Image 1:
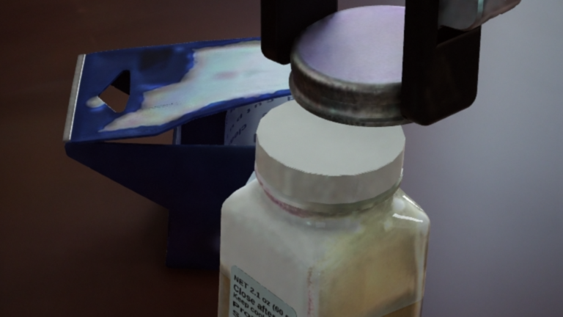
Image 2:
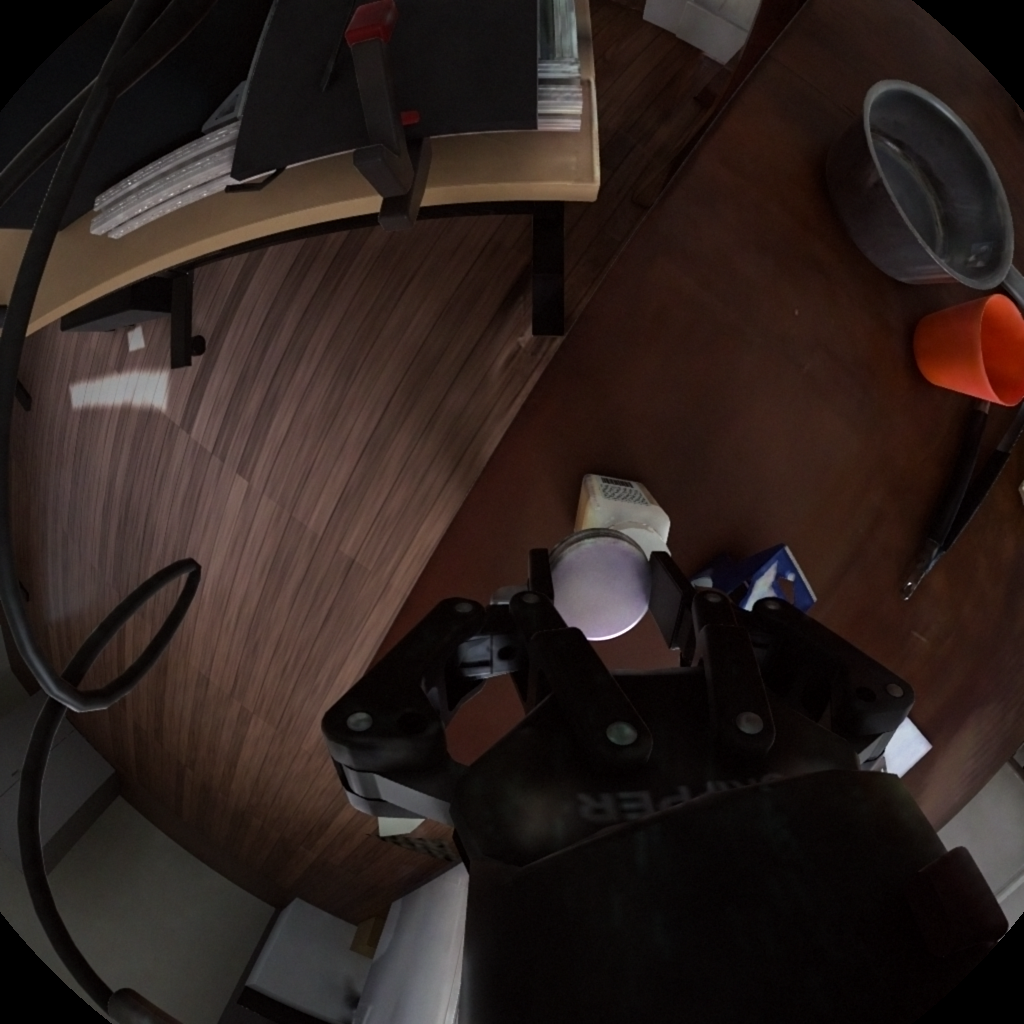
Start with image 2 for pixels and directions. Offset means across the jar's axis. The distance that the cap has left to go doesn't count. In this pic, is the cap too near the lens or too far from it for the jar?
Too near

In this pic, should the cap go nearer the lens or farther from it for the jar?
Farther

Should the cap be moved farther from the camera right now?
Yes

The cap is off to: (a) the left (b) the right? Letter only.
a

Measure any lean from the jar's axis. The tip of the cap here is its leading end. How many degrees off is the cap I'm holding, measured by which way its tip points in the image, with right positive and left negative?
-6°
